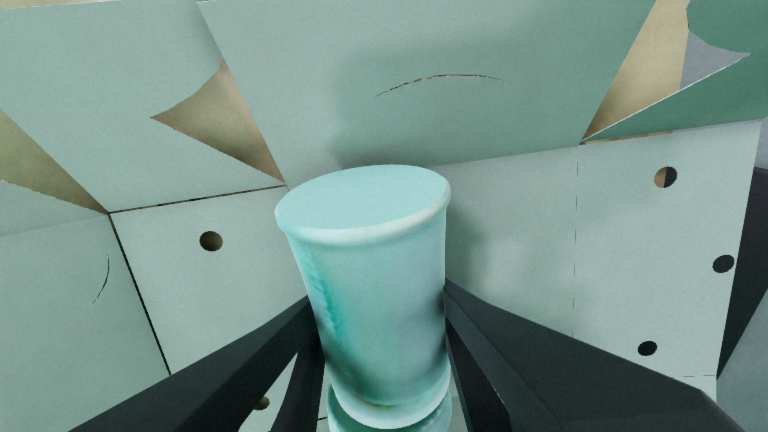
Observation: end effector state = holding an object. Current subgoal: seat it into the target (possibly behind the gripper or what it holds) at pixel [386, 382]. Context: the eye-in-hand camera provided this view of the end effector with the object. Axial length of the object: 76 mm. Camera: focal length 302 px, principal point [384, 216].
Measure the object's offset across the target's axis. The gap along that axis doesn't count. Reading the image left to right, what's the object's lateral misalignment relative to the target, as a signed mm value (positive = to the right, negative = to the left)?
+2.8 mm

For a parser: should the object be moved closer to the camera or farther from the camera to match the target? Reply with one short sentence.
It should be moved farther from the camera.

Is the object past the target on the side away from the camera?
No

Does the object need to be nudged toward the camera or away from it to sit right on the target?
Away from it

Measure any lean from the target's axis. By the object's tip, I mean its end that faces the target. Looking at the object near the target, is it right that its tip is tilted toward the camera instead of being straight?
No

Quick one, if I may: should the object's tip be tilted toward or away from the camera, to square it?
Toward
